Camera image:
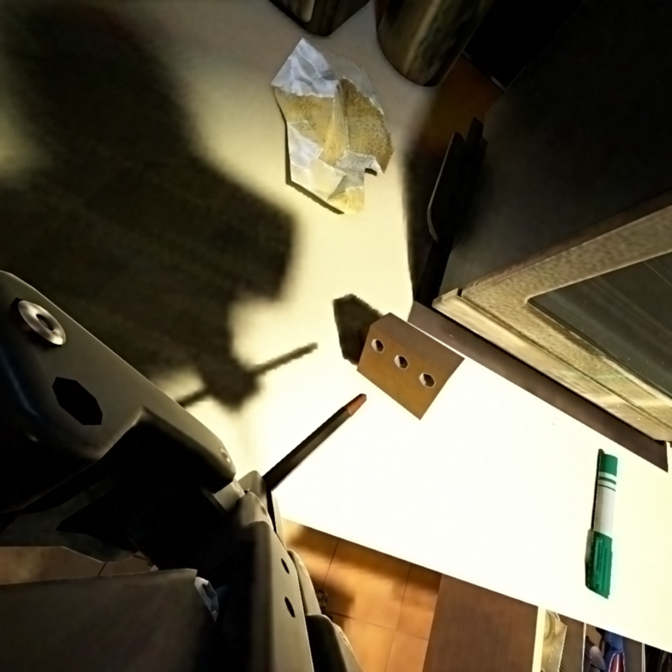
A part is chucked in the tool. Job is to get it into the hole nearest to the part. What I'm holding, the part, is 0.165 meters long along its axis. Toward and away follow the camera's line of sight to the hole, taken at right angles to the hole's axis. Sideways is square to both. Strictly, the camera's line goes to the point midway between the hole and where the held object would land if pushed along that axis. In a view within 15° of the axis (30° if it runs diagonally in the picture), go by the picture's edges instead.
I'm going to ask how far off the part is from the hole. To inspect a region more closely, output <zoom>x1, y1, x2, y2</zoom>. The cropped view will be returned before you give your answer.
<zoom>350, 320, 460, 430</zoom>
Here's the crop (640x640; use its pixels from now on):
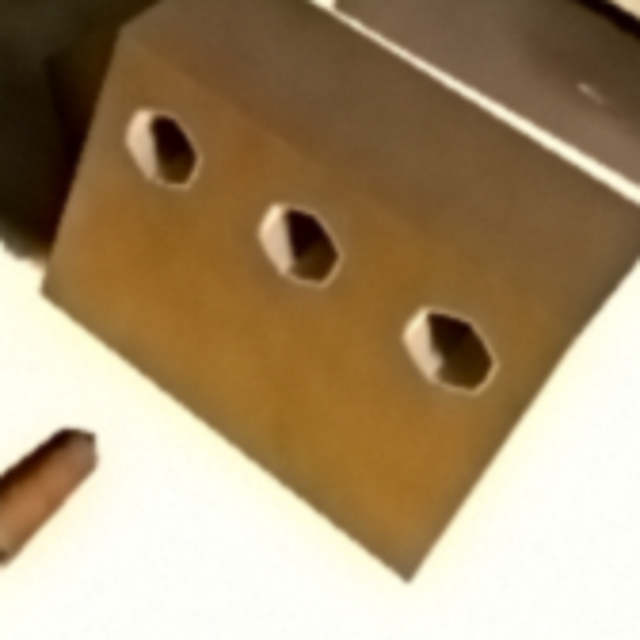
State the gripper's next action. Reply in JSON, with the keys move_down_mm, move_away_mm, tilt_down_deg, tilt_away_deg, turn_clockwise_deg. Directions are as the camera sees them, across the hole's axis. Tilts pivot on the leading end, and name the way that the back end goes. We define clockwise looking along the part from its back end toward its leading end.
{"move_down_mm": -0.1, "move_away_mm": -4.1, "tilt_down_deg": 0, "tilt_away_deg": -1, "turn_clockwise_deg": 0}
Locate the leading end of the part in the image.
(96, 432)
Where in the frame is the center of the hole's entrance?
(298, 244)
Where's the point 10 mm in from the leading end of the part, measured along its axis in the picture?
(32, 490)
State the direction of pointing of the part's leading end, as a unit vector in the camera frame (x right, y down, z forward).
[0.68, -0.42, 0.60]
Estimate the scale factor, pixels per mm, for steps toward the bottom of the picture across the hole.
9.3
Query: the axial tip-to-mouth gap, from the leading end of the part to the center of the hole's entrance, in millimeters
34.6 mm
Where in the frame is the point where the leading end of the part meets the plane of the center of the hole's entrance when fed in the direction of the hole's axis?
(280, 263)
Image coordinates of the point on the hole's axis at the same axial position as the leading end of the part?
(113, 415)
